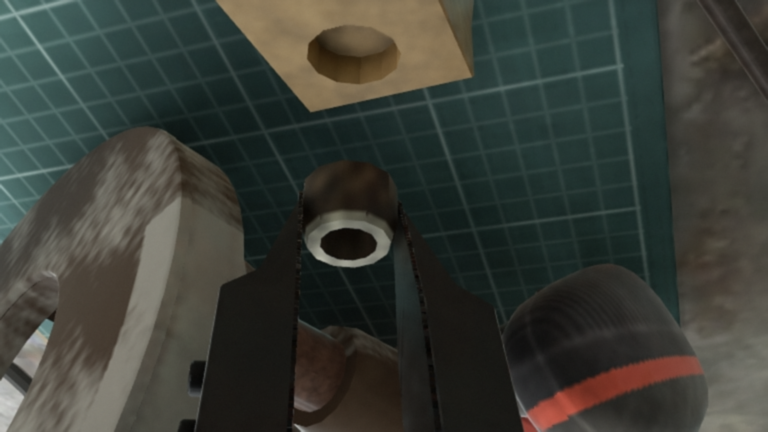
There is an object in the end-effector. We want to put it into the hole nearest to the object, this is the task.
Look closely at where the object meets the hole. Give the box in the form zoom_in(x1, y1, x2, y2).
zoom_in(170, 0, 550, 380)
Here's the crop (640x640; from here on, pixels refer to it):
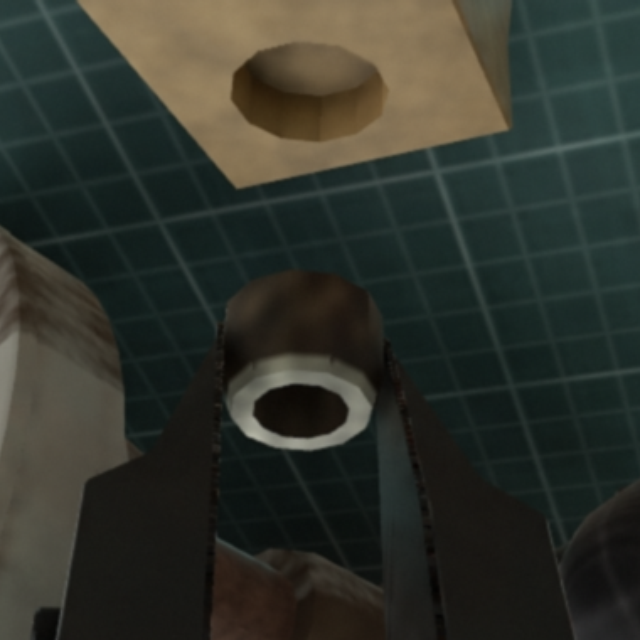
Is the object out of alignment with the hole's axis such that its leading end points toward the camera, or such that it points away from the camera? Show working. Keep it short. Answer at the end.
Leading end at [303, 322]
10 mm back along its center line: [301, 390]
If it were straight, that would be at [300, 399]
The difference has a component of 7.2 px toward the camera
At about 3.49 px/mm, that's 7.2 / 3.49 = 2.1 mm
Its back end leans asin(2.1 / 10) = 12° that way, so its leading end points away from the camera
Final answer: away
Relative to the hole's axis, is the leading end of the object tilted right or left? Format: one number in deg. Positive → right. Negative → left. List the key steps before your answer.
Leading end at [303, 322]
10 mm back along its center line: [301, 390]
If it were straight, that would be at [300, 399]
The difference has a component of 0.4 px right
At about 8.73 px/mm, that's 0.4 / 8.73 = 0.0 mm
Its back end leans asin(0.0 / 10) = 0° that way
Final answer: 0
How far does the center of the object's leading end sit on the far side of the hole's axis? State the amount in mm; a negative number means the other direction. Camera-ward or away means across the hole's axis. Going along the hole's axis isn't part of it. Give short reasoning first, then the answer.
Leading end at [303, 322], hole at [309, 94]
Gap along the axis ≈ 31.2 mm
Pushed straight in, it lands at [309, 109]
Its miss has a component of 14.2 px away from the camera
Scale that way ≈ 4.84 px/mm
Offset = 14.2 / 4.84 = 2.9 mm
Final answer: 2.9
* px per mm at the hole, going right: 7.8
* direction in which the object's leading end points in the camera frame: [-0.01, -0.80, 0.60]
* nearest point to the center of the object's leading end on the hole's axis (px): [302, 310]
